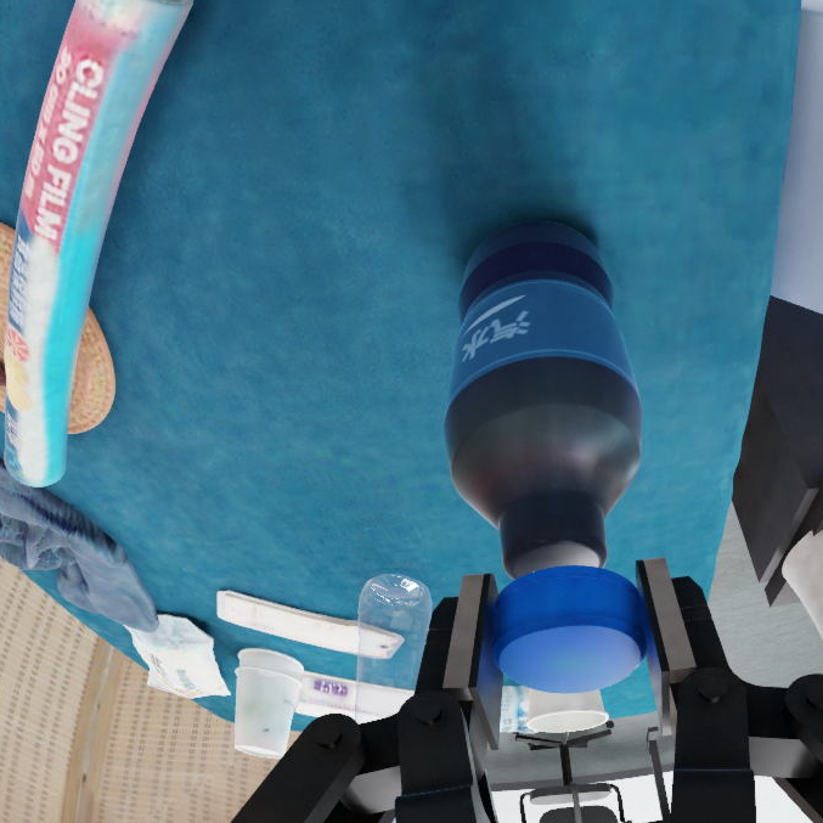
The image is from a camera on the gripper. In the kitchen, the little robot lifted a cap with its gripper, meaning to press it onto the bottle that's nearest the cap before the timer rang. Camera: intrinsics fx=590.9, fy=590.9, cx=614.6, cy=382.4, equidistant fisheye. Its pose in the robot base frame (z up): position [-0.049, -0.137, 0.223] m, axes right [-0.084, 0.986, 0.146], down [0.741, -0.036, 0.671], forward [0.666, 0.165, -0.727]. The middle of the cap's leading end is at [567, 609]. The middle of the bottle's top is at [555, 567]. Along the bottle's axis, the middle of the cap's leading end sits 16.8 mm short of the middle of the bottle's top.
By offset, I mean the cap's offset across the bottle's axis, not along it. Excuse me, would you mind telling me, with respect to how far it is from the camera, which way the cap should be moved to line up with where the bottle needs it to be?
Farther from the camera

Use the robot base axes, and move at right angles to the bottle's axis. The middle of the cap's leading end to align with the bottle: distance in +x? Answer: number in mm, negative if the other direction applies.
9

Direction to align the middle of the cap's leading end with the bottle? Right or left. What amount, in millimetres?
2 mm left

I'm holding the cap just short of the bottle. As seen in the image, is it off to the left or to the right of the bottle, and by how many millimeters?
To the right, 2 mm

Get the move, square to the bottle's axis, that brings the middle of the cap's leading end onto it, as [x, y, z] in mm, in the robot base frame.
[8.6, -1.3, 0.0]

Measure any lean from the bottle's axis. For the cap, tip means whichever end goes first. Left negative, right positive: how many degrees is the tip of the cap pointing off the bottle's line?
2°

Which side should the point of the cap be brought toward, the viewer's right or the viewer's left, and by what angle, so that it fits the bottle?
The viewer's left, 2°

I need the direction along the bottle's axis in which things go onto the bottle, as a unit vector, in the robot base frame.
[0.00, 0.00, -1.00]

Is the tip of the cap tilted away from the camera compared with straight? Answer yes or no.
yes

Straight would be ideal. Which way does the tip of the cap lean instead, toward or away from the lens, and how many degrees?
Away from the lens, 11°

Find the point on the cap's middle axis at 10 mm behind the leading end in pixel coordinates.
[570, 644]

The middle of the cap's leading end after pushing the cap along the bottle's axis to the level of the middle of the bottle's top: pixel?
[561, 549]

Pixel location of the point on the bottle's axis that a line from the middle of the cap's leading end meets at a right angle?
[562, 624]

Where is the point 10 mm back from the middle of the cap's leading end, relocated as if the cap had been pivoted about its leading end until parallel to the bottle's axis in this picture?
[572, 647]
